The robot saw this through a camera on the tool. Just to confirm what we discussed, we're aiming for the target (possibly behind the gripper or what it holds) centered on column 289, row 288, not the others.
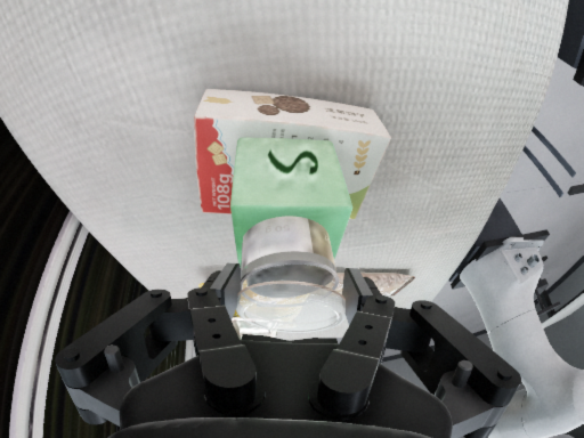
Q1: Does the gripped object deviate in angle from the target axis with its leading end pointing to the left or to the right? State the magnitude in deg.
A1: Right, 7.8°
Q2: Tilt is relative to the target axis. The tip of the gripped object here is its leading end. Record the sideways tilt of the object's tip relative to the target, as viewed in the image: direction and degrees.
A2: Right, 7.8°
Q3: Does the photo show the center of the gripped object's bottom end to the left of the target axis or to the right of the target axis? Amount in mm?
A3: Right, 0.6 mm
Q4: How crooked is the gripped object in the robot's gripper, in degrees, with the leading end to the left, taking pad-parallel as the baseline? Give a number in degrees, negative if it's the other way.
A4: -0.9
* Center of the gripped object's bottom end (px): [291, 305]
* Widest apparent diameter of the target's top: 101 px
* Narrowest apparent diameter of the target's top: 45 px
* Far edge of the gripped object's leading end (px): [293, 322]
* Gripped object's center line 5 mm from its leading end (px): [291, 313]
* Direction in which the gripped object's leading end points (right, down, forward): [0.05, -0.77, 0.63]
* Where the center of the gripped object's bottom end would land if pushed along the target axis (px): [290, 288]
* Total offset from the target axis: 0.6 mm
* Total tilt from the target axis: 7.8°
